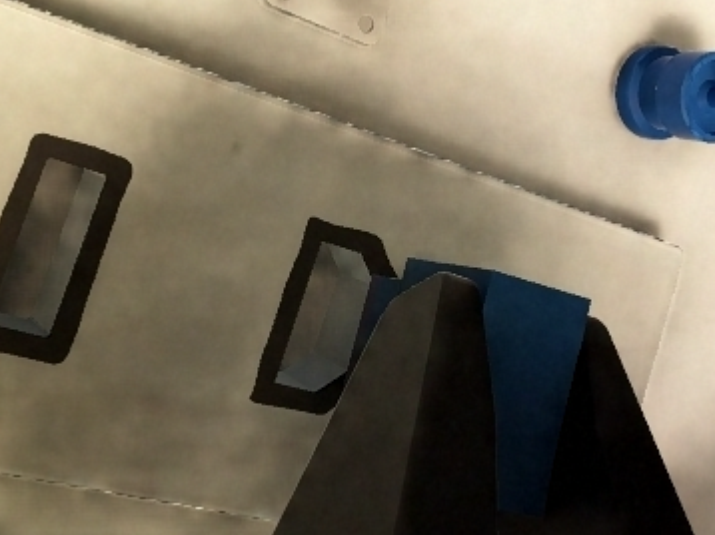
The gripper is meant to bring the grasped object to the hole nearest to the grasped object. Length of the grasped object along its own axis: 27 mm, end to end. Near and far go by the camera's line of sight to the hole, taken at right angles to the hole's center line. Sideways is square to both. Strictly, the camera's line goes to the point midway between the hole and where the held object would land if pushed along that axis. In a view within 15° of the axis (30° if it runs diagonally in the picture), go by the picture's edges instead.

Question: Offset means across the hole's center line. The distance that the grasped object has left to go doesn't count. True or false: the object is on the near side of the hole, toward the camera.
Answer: True
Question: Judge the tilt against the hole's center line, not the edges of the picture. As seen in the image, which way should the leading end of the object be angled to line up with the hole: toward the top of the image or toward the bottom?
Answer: top
